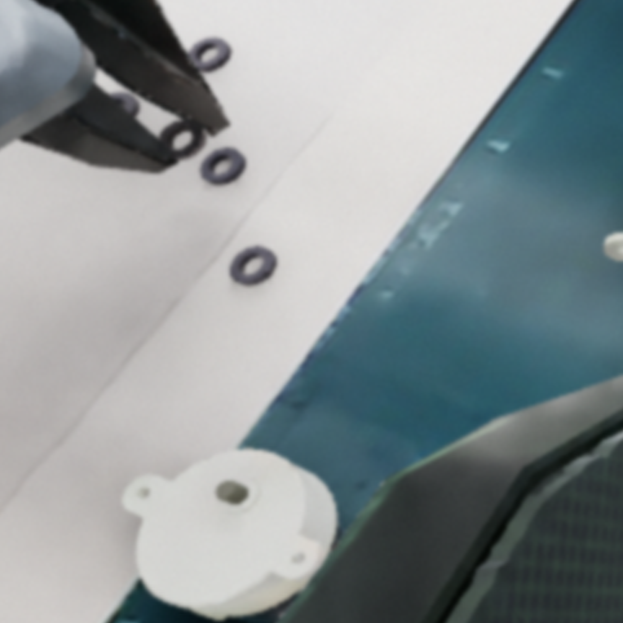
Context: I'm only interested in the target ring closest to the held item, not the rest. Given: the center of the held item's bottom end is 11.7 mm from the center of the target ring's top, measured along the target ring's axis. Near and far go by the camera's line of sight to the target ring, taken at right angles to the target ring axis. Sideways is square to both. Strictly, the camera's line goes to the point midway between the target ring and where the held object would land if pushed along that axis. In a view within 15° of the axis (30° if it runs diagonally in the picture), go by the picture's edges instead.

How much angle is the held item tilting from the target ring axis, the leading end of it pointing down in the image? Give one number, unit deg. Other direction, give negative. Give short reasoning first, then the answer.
Leading end at [185, 141]
10 mm back along its center line: [156, 125]
If it were straight, that would be at [155, 120]
The difference has a component of 3.0 px down in the image
At about 5.01 px/mm, that's 3.0 / 5.01 = 0.6 mm
Its back end leans asin(0.6 / 10) = 3° that way, so its leading end points up in the image
Answer: -3
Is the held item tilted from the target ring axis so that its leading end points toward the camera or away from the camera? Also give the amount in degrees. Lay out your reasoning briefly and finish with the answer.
If it were straight, the held item would be seen about 46° from end-on
It's seen about 38° from end-on
Its back end leans 46 - 38 = 8° toward the camera, so its leading end points away from the camera
Answer: Away, 8 deg
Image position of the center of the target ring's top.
[220, 164]
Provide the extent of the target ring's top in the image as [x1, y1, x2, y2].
[199, 147, 241, 182]
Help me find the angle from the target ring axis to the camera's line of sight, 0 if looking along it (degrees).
44 deg
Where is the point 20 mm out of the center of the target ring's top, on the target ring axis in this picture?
[162, 123]
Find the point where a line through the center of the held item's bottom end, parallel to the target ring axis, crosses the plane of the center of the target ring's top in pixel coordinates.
[218, 165]
